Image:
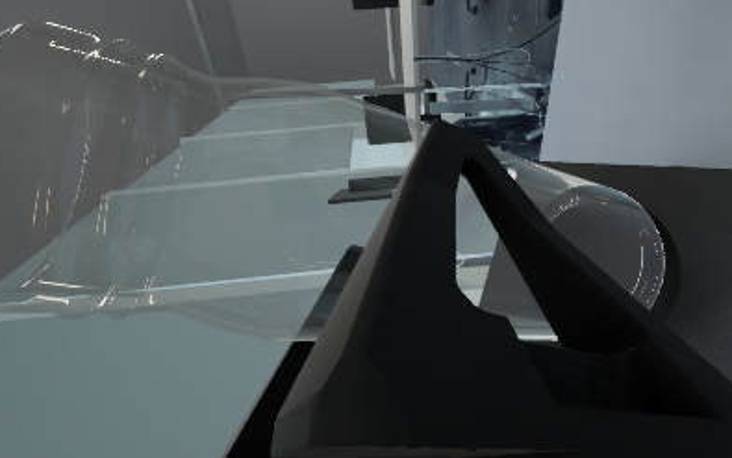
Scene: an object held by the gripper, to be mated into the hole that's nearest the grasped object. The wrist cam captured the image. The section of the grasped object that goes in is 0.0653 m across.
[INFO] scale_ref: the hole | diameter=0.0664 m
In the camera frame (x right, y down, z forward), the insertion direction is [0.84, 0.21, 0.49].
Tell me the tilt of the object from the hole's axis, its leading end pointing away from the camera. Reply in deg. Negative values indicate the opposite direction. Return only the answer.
-2

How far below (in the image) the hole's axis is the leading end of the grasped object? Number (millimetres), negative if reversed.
-3.0

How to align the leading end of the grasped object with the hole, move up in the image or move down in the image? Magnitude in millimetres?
Down, 3.0 mm

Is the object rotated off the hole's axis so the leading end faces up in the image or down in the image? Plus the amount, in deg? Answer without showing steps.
Up, 3°

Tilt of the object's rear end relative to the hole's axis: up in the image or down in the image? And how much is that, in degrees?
Down, 3°

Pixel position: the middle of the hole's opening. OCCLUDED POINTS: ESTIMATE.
(592, 269)

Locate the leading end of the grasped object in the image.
(583, 260)

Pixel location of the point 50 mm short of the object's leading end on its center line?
(497, 246)

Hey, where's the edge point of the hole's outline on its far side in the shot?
(533, 254)

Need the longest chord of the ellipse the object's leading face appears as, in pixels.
149 px

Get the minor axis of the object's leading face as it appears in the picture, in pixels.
140 px

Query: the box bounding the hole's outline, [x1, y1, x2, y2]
[531, 198, 680, 348]

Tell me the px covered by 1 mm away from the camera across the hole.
2.2

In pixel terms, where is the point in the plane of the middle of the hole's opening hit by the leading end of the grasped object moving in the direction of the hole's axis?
(595, 263)

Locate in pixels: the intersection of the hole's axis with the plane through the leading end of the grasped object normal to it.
(581, 267)

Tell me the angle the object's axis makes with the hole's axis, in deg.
4°
